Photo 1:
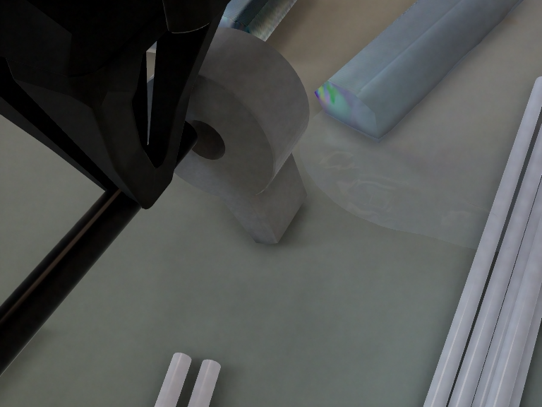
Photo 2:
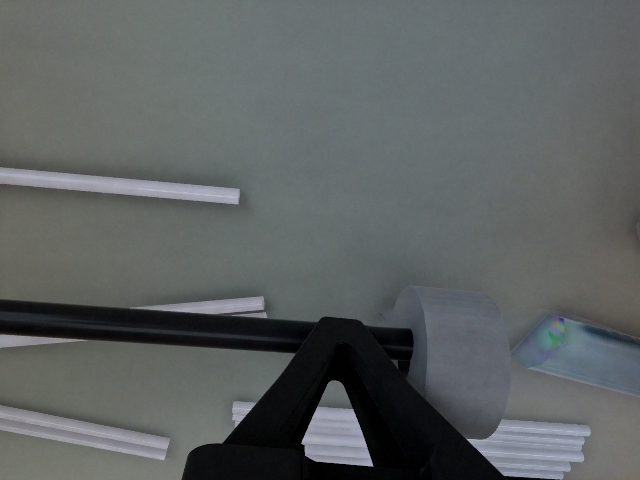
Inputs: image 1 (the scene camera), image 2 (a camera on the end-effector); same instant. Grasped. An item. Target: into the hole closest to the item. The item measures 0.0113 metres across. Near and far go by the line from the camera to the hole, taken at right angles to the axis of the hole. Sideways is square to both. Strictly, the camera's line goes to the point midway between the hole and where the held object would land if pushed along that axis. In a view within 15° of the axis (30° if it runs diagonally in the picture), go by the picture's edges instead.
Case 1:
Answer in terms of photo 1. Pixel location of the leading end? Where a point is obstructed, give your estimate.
[182, 132]
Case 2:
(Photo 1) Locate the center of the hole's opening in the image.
[203, 140]
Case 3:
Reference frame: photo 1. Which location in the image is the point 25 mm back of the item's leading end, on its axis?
[140, 180]
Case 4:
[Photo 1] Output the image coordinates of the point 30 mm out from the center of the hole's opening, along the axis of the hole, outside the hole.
[153, 201]
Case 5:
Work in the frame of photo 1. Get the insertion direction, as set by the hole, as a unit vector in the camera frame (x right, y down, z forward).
[0.44, -0.67, 0.60]
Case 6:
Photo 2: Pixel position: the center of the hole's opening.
[403, 357]
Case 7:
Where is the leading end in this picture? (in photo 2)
[408, 344]
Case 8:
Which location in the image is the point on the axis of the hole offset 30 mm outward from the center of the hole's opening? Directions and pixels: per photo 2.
[322, 350]
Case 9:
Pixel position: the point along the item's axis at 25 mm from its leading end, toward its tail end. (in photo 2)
[338, 339]
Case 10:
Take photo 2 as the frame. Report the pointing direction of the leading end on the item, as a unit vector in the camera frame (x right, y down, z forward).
[0.99, 0.09, 0.10]
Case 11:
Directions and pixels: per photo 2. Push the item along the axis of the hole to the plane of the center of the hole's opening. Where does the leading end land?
[409, 344]
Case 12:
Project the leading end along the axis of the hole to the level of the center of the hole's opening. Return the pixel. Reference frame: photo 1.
[183, 131]
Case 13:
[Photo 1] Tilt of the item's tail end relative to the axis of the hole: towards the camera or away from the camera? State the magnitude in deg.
1° towards
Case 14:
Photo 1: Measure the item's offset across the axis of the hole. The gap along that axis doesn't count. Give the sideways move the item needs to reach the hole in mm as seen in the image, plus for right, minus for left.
+6.8 mm
